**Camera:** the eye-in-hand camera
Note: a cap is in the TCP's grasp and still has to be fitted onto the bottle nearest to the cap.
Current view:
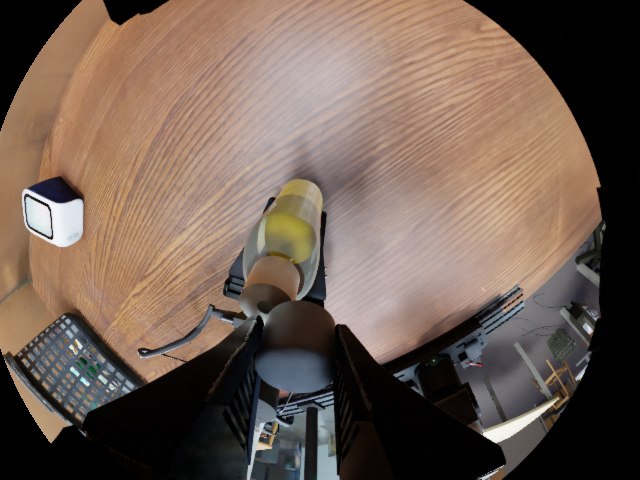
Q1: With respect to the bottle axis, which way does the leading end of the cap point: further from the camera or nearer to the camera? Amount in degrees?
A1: further, 4 degrees
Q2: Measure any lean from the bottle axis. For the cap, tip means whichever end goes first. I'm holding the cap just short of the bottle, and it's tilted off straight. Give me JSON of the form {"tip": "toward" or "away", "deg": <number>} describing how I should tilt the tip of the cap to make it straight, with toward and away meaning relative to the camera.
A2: {"tip": "toward", "deg": 4}
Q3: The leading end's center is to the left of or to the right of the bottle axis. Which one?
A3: right
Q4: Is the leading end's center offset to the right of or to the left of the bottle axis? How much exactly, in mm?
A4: right, 17.8 mm
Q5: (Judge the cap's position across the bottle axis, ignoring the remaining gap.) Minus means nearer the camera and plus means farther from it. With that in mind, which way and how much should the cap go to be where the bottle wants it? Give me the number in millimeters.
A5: -3.9 mm
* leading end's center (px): [300, 328]
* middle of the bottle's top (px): [265, 307]
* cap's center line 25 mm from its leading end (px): [295, 371]
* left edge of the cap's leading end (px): [266, 320]
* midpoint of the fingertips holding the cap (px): [299, 332]
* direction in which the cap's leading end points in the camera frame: [0.01, -0.35, 0.94]
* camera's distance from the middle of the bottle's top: 10.9 cm
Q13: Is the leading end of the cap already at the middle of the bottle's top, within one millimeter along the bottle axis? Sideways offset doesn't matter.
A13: no
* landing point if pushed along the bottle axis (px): [301, 321]
